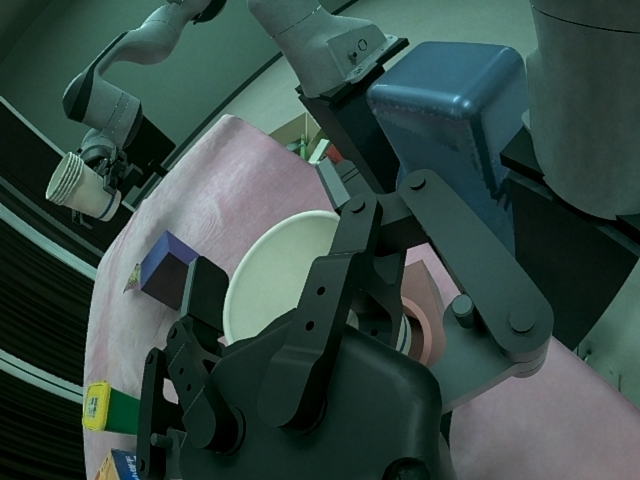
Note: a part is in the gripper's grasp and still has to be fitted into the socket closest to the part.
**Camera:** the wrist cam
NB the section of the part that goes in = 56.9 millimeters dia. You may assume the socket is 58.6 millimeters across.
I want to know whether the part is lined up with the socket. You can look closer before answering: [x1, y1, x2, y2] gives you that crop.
[260, 230, 460, 430]
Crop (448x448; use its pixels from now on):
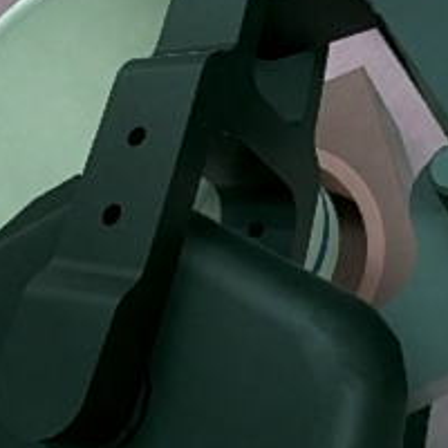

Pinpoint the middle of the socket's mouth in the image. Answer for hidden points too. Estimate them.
(264, 255)

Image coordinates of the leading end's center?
(249, 249)

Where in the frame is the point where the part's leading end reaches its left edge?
(167, 266)

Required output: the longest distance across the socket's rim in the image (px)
211

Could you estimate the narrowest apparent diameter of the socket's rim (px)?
184

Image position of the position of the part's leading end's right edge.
(339, 226)

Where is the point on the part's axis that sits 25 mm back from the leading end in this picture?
(205, 222)

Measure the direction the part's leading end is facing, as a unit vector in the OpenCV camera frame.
[0.55, 0.52, 0.65]

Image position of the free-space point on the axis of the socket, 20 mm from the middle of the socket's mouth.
(234, 236)

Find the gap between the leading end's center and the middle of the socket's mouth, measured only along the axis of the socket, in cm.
0.52

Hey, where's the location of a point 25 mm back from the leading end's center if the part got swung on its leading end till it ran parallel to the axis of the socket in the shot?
(207, 222)

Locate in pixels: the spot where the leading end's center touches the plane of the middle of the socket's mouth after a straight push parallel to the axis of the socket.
(256, 253)

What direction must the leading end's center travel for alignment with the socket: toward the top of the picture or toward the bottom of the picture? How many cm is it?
0.10 cm down

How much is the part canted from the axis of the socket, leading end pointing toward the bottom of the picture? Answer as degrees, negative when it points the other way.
1
